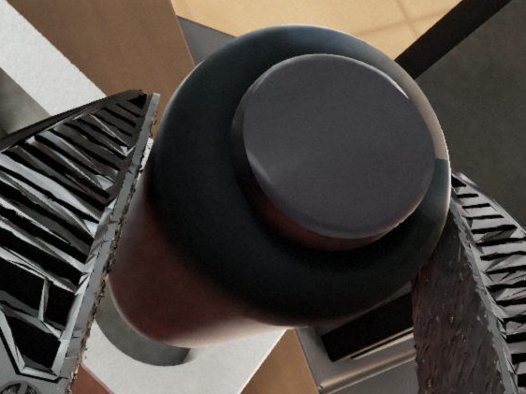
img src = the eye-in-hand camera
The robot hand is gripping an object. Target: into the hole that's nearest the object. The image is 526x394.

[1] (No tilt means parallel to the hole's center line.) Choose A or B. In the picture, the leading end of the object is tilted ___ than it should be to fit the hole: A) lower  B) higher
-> B

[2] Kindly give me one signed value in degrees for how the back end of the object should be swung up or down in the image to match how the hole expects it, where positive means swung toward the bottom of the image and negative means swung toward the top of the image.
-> -8°

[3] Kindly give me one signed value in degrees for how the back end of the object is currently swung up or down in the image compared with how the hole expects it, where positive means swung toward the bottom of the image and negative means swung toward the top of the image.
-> +8°

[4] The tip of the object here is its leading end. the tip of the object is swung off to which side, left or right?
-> right
